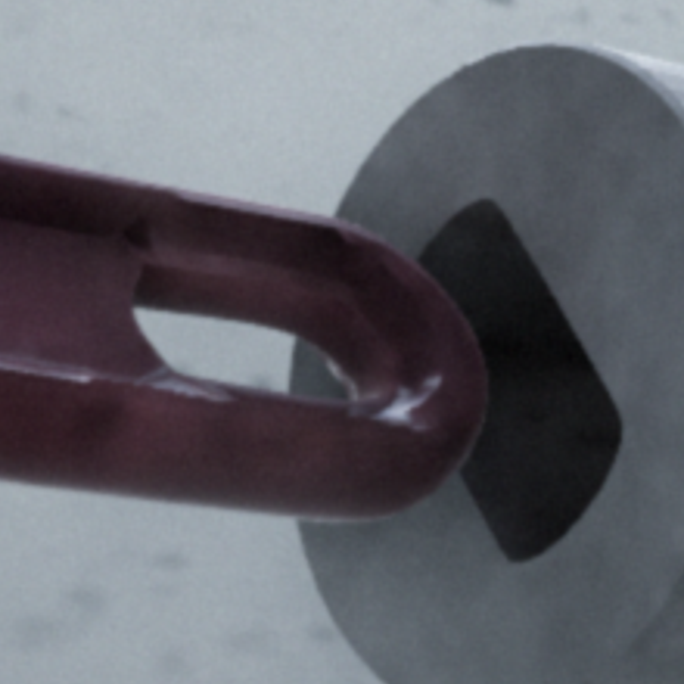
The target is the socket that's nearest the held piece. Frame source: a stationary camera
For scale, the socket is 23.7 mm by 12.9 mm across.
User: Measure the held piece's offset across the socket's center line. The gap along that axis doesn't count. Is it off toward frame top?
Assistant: No
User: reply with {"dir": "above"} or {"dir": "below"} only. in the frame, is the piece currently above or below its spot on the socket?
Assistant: {"dir": "below"}
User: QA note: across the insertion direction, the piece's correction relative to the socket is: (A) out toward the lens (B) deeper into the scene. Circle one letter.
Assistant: A
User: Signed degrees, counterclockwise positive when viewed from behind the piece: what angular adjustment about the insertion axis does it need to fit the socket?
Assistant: +10
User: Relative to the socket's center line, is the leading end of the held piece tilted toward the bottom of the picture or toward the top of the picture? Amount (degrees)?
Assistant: down, 1°
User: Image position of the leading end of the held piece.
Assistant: (457, 389)
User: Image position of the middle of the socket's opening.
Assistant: (501, 376)
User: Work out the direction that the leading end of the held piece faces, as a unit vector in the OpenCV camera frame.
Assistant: [0.64, 0.17, 0.75]
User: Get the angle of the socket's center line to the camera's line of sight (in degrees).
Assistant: 49°
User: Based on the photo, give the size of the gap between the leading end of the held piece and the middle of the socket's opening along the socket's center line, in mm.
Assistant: 2 mm
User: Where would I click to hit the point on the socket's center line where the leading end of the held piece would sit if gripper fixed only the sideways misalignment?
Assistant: (472, 372)
